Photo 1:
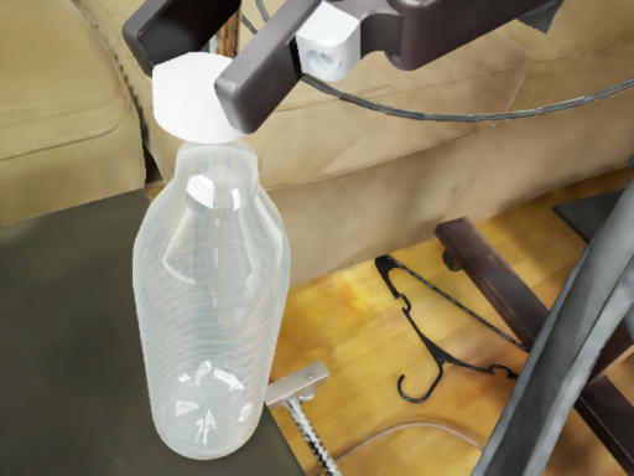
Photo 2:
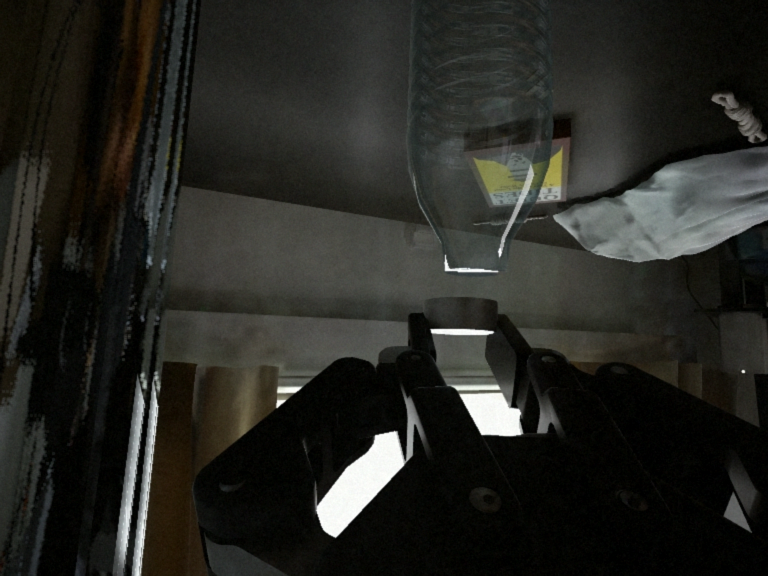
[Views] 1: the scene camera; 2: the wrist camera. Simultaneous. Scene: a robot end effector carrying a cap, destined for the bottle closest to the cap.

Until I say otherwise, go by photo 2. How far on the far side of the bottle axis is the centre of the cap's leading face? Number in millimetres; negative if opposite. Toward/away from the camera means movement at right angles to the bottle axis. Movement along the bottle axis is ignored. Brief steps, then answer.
Photo 2: leading end at (460,302), bottle at (475,272)
Photo 1: leading end at (205,114), bottle at (217,158)
Let g be the gap along the axis, d the offset away from photo 2's camera, and s the offset to the right in photo 2
s ≈ -6.0 mm
In photo 2 it looks 12.5 mm out along the axis: 0.99 g + 0.17 d = 12.5
In photo 1 it looks 12.9 mm out along the axis: 0.77 g - 0.56 d - 0.31 s = 12.9
Solving: g = 13.0 mm, d = -1.9 mm
Answer: -1.9
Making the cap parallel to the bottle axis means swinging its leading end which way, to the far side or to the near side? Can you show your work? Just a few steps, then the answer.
If it were straight, the cap would be seen about 84° from end-on
It's seen about 82° from end-on
Its rear end leans 84 - 82 = 2° to the near side, so its leading end points to the far side
Answer: Near side
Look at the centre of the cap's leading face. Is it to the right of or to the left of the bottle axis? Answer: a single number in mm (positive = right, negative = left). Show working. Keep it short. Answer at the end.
Leading end at (460,302), bottle at (475,272)
Gap along the axis ≈ 13.0 mm
Pushed straight on, it lands at (460,271)
Its miss has a component of 14.8 px left
Scale that way ≈ 2.48 px/mm
Offset = 14.8 / 2.48 = 6.0 mm
Answer: -6.0
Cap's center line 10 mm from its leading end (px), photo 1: (206,84)
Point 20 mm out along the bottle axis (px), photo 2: (474,320)
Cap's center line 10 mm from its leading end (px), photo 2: (459,327)
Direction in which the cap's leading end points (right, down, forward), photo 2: [0.04, -0.98, 0.18]
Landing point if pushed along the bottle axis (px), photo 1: (204,148)
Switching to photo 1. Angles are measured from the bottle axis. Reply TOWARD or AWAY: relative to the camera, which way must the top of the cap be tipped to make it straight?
TOWARD
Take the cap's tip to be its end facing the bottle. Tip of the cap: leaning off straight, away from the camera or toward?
Toward
